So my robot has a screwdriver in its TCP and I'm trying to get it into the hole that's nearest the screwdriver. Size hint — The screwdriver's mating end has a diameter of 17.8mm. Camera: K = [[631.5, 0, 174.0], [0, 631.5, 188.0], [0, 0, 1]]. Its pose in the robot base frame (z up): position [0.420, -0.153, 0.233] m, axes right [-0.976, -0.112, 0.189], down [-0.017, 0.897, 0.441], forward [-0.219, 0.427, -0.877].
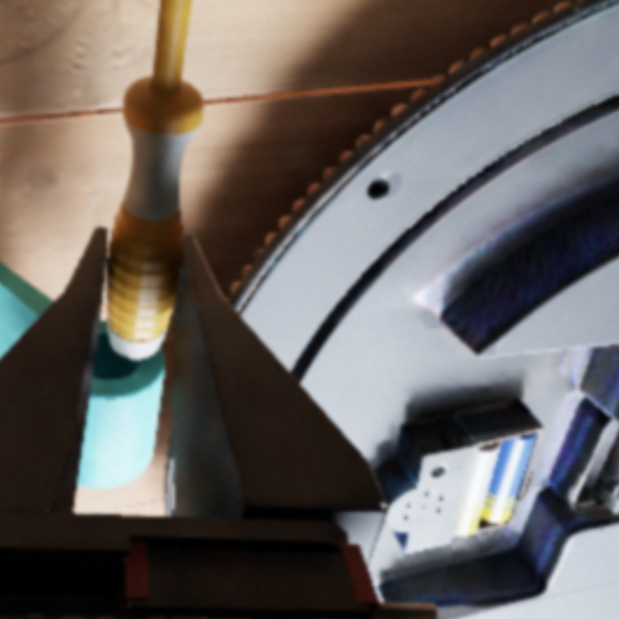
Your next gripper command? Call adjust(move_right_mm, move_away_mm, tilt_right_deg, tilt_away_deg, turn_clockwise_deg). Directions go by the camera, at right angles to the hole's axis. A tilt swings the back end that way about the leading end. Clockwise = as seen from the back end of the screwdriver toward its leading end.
adjust(-6.8, -0.6, 0, 10, 0)
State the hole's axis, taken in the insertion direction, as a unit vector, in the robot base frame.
[0.00, 1.00, 0.00]
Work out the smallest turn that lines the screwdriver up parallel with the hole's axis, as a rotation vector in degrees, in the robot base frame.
[10, 0, -2]
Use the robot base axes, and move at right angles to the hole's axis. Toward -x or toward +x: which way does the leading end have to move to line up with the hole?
+x
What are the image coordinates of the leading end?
(134, 343)
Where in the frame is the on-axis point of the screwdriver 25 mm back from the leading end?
(142, 276)
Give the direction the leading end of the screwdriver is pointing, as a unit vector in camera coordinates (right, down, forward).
[-0.12, 0.81, 0.58]
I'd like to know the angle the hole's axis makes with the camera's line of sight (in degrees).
49
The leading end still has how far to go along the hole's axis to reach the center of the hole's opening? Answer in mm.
4.2 mm
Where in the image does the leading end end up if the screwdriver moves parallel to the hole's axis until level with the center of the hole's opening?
(133, 356)
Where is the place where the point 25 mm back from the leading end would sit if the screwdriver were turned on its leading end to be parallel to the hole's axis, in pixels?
(143, 265)
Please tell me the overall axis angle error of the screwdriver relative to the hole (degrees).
10
